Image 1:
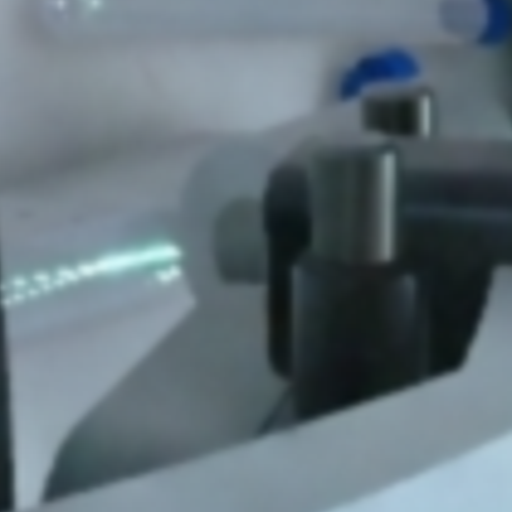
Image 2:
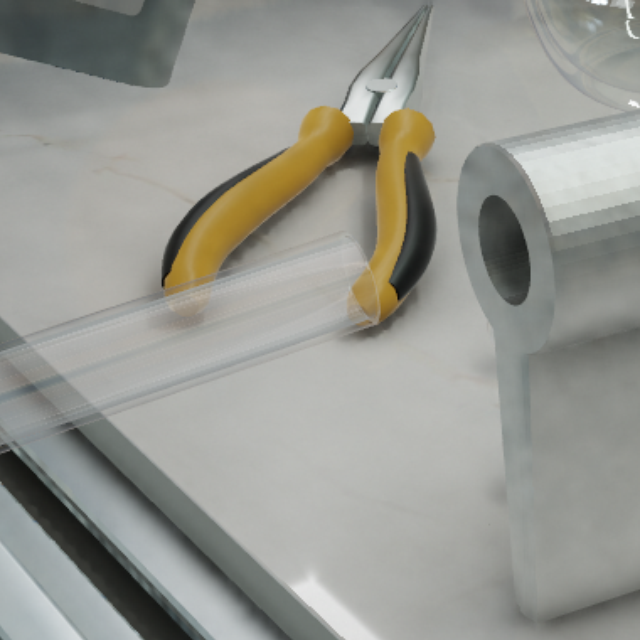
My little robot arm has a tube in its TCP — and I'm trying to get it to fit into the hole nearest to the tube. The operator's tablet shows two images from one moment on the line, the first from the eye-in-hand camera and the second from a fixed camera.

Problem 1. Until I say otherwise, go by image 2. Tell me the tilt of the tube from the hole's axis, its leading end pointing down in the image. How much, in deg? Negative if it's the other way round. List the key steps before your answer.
Leading end at (359, 277)
30 mm back along its center line: (153, 347)
If it were straight, that would be at (151, 328)
The difference has a component of 18.6 px down in the image
At about 7.56 px/mm, that's 18.6 / 7.56 = 2.5 mm
Its back end leans asin(2.5 / 30) = 5° that way, so its leading end points up in the image
Answer: -5
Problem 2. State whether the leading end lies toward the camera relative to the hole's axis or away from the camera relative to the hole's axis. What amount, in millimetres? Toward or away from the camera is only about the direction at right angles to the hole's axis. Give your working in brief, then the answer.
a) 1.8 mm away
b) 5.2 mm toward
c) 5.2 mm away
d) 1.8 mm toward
Image 2: leading end at (359, 277), hole at (504, 250)
Image 1: leading end at (146, 254), hole at (254, 256)
Let g be the gap along the axis, d the offset away from image 2's camera, and s the offset downward in image 2
s ≈ -1.1 mm
In image 2 it looks 20.2 mm out along the axis: 0.91 g + 0.4 d = 20.2
In image 1 it looks -5.3 mm across the axis (down is positive): -1.0 d + 0.06 s = -5.3
Solving: g = 19.9 mm, d = 5.2 mm
Answer: c
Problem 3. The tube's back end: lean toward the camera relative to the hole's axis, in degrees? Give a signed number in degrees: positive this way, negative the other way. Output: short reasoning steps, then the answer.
If it were straight, the tube would be seen about 71° from end-on
It's seen about 75° from end-on
Its back end leans 75 - 71 = 4° away from the camera, so its leading end points toward the camera
Answer: -4
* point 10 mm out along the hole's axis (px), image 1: (207, 276)
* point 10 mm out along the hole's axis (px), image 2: (439, 266)
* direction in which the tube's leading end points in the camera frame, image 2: [0.89, -0.32, 0.33]
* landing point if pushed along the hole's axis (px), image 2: (487, 246)
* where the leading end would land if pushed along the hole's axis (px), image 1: (244, 216)
